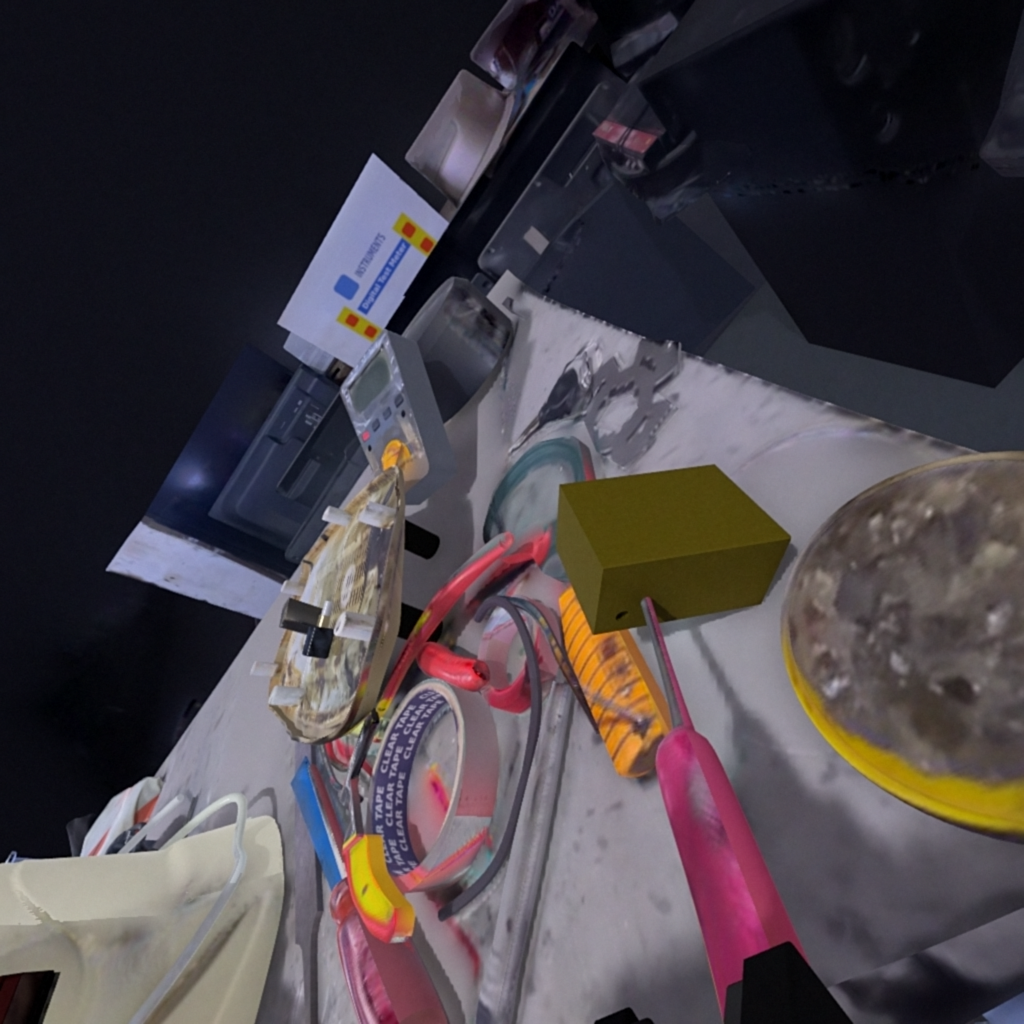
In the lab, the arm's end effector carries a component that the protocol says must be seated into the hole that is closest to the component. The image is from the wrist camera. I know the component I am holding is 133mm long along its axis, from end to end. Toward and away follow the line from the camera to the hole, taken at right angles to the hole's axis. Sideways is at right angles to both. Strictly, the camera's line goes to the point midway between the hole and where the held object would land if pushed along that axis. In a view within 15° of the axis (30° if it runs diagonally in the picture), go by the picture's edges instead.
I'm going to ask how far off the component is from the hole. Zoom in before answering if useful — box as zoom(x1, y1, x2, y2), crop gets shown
zoom(600, 530, 750, 680)
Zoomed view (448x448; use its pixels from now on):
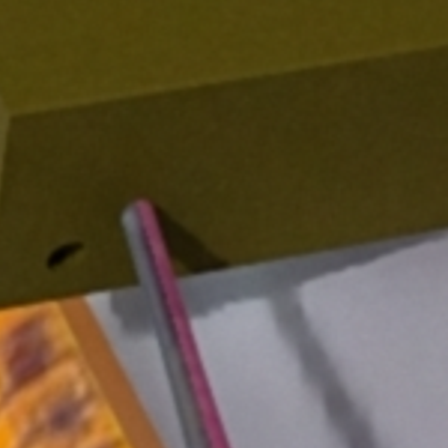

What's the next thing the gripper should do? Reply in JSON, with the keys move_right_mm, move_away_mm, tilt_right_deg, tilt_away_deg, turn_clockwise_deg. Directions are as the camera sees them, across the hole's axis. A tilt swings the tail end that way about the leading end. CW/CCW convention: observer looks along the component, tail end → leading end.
{"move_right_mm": -9.6, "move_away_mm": 3.8, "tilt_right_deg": 7, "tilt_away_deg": 19, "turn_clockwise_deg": 0}

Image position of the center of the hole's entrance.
(67, 256)

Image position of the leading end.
(137, 214)

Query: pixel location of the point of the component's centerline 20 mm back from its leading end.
(176, 326)

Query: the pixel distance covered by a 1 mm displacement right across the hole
8.4

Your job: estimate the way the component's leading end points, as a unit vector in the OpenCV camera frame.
[0.06, -0.40, 0.91]

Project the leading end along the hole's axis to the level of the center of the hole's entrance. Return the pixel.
(131, 203)
